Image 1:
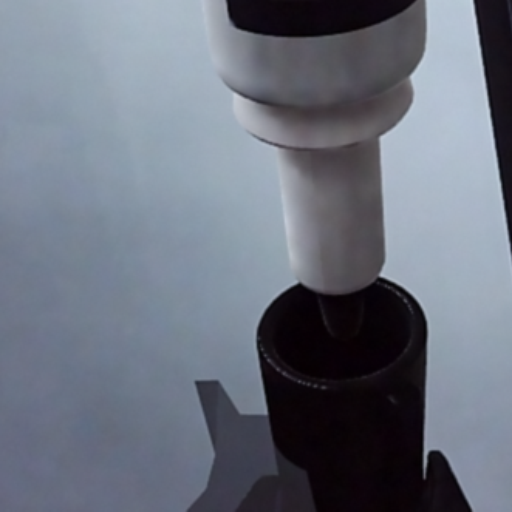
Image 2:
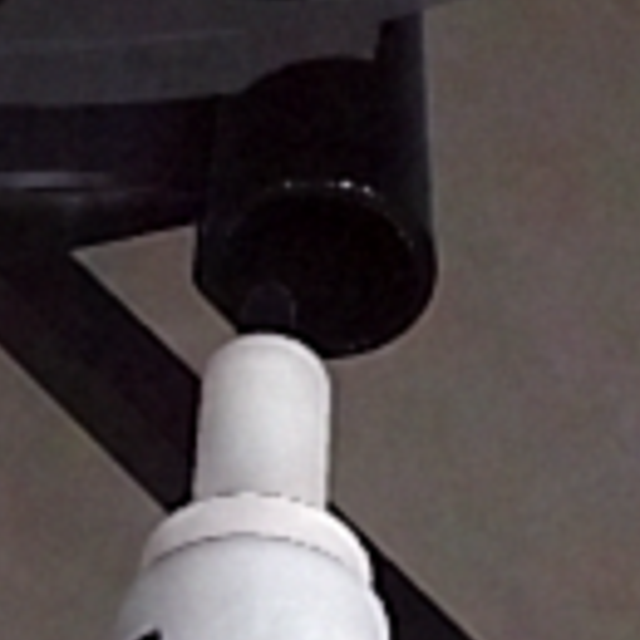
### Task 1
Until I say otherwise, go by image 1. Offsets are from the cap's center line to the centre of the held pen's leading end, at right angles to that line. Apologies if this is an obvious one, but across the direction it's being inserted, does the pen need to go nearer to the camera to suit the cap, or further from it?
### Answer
further
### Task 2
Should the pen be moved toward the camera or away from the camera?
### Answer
away from the camera
